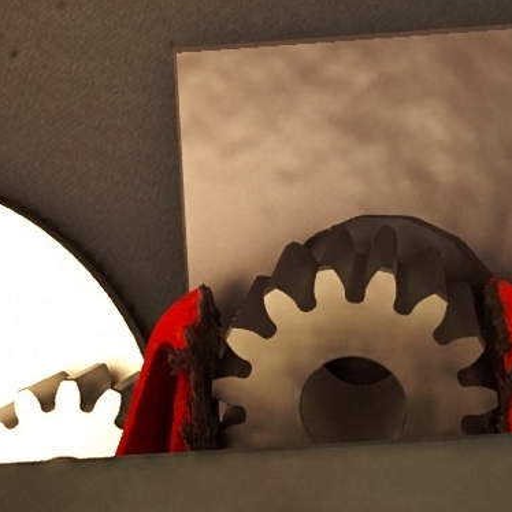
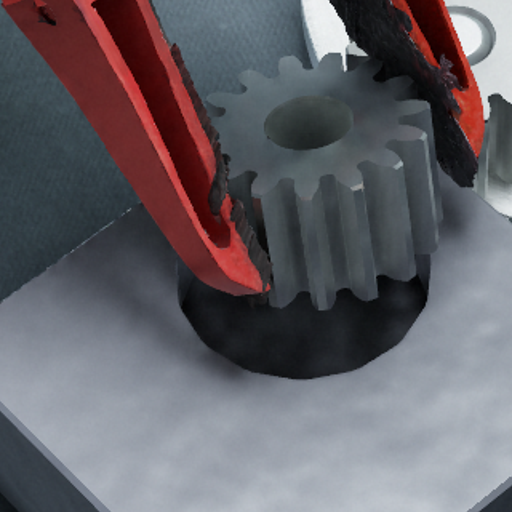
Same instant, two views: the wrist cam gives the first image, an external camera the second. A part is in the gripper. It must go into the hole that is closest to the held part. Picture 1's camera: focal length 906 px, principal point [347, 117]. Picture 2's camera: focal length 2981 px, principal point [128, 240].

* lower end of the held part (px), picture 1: [360, 342]
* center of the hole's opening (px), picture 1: [385, 342]
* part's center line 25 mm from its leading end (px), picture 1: [353, 406]
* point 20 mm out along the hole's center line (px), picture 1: [394, 354]
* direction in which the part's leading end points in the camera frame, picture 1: [0.06, -0.13, 0.99]
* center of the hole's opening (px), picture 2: [302, 271]
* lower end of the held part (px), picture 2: [325, 235]
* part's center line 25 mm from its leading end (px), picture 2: [308, 124]
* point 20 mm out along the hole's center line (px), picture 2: [299, 206]
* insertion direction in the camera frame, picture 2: [0.08, 0.58, 0.81]
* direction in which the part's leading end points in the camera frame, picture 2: [0.16, 0.77, 0.62]
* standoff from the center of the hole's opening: 8.1 mm
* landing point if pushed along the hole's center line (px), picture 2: [326, 261]
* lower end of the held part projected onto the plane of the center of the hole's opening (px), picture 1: [358, 337]

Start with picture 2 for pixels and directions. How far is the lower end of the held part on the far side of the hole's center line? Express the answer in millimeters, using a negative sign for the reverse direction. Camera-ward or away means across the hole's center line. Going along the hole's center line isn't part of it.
2.1

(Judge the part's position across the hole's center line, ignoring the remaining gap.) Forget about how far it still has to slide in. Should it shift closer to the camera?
Yes

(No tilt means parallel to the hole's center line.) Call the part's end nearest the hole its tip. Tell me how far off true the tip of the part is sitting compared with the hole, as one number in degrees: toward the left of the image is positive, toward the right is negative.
-5°

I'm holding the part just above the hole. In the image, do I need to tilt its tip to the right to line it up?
No

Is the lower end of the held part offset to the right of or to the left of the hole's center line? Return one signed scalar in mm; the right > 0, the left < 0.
4.4

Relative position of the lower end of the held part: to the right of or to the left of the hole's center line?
right

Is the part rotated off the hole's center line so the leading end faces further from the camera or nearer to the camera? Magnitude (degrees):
nearer, 16 deg
